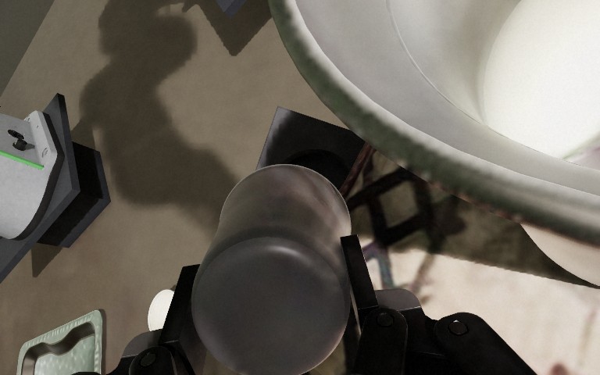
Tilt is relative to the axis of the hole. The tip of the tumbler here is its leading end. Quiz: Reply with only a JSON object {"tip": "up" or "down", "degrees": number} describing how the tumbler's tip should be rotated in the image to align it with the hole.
{"tip": "down", "degrees": 10}
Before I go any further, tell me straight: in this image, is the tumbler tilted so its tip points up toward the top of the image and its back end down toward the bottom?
Yes
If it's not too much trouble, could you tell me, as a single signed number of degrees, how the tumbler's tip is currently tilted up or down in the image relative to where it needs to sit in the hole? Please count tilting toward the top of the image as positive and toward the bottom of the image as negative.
+10°
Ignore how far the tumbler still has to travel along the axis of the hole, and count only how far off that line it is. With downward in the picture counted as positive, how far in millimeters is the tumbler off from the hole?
+22 mm
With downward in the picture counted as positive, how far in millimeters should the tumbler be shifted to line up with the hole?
-22 mm
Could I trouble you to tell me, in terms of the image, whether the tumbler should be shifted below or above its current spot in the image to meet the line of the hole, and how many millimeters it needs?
Above, 22 mm
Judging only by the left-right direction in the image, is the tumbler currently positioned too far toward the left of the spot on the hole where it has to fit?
Yes
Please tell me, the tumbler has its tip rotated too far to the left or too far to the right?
Too far to the left.
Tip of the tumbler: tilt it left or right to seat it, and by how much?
Right by 2°
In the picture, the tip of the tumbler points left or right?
left
